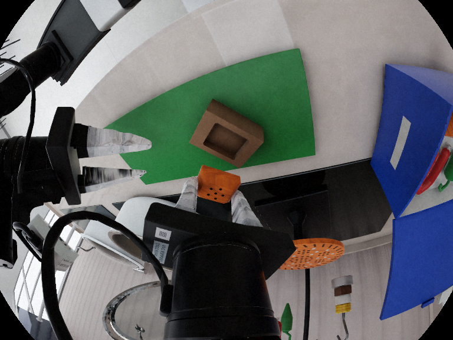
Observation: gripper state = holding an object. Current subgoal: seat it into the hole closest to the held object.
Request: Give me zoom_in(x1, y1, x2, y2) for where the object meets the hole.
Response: zoom_in(160, 90, 280, 210)
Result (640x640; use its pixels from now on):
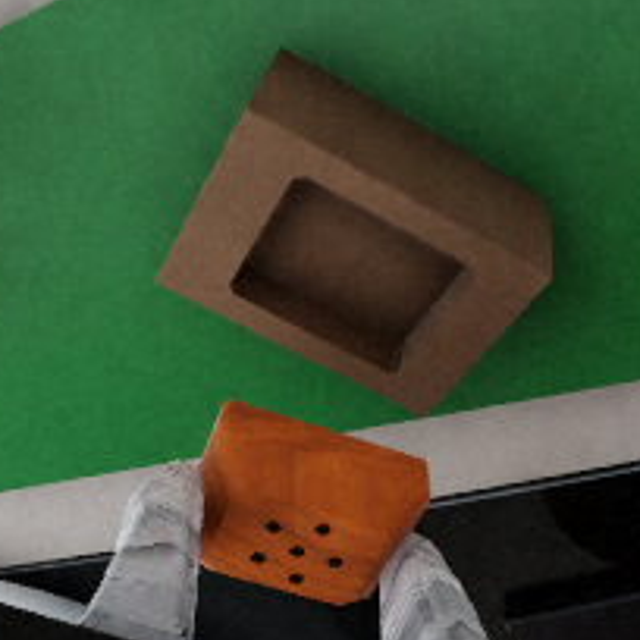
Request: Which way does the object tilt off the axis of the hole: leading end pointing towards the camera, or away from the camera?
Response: away
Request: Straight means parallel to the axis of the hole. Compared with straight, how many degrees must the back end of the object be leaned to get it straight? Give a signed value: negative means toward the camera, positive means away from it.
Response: +8°
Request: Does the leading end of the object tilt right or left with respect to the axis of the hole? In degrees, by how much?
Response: 7 degrees left
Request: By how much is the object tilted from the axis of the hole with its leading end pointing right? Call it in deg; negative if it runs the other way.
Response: -7
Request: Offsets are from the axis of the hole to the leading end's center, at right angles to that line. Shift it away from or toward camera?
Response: Toward
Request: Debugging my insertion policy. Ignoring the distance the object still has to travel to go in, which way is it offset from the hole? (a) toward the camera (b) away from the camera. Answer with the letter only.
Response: b
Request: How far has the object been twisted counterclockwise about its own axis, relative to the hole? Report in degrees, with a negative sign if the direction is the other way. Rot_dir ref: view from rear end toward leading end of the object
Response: 7
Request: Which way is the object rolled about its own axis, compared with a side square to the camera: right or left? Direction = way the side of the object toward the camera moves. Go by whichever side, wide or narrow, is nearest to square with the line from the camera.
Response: right
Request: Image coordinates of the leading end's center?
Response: [301, 485]
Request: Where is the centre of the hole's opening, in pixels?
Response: [349, 281]
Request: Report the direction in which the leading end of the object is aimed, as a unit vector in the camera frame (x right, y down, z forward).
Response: [0.00, -0.63, 0.78]
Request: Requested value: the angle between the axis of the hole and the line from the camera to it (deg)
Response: 37
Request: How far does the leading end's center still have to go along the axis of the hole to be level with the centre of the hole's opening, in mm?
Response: 37.5 mm
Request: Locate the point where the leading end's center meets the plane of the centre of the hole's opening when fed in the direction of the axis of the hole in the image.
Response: [330, 368]
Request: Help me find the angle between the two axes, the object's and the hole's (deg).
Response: 10
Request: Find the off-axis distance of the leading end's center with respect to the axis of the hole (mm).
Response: 26.5
